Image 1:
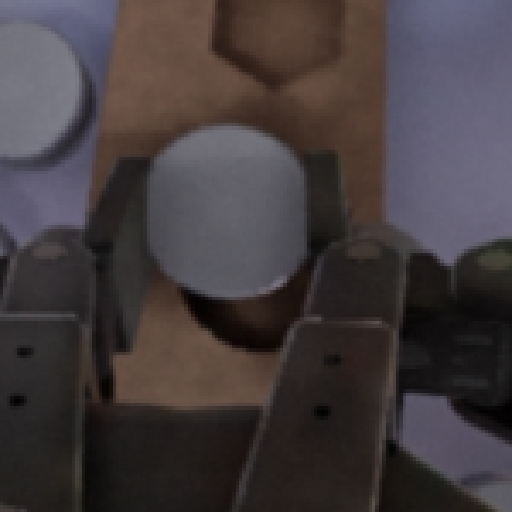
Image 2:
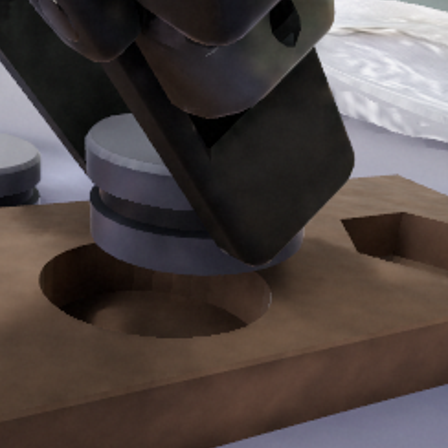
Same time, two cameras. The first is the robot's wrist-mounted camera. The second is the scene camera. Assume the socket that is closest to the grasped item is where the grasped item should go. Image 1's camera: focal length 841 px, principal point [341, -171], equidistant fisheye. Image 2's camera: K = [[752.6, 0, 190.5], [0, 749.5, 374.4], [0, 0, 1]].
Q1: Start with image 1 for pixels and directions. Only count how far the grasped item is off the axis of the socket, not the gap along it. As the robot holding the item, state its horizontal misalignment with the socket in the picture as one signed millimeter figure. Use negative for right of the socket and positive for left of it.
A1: +5.3 mm
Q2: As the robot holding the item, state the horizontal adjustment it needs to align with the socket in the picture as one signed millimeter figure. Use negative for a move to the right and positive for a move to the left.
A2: -5.3 mm
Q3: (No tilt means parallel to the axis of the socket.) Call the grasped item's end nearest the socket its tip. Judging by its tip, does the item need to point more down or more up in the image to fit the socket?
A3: down
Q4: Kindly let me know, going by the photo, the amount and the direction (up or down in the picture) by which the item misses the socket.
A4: Up, 10.1 mm
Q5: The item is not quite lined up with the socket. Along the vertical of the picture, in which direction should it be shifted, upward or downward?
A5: Downward
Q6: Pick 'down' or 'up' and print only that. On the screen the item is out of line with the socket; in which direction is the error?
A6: up
